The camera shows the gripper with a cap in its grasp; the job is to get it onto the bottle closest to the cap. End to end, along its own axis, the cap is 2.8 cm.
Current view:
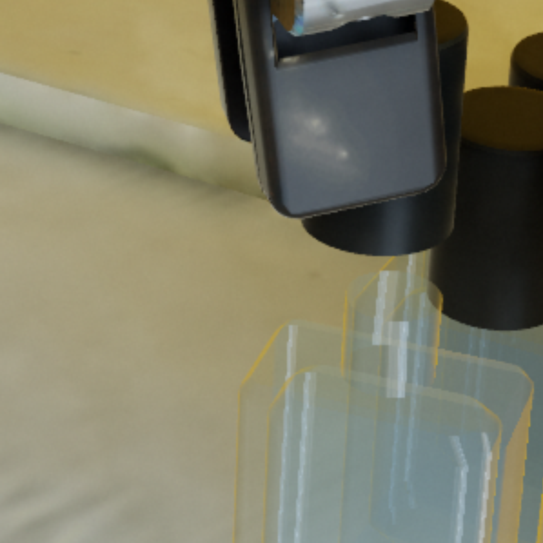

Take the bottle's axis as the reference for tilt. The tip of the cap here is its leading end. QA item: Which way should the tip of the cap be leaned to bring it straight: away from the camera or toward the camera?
The tip should be leaned 2° away from the camera.
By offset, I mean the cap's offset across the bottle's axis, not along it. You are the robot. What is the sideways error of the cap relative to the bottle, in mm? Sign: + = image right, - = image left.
-2.8 mm
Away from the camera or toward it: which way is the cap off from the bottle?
toward
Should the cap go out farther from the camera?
Yes
